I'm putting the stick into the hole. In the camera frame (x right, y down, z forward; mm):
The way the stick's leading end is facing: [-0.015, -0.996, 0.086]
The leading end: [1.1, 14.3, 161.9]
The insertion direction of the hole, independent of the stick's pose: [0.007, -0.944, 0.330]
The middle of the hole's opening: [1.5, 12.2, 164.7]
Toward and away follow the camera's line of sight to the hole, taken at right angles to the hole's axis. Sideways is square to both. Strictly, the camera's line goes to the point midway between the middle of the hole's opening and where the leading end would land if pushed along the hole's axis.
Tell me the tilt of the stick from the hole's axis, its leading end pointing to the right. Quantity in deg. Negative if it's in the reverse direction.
-1
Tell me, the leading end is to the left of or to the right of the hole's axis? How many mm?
0 mm
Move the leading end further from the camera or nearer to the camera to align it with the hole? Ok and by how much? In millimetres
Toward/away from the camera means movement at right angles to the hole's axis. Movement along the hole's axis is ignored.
Further, 2 mm
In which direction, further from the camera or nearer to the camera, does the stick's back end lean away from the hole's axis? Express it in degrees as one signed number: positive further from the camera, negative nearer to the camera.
14
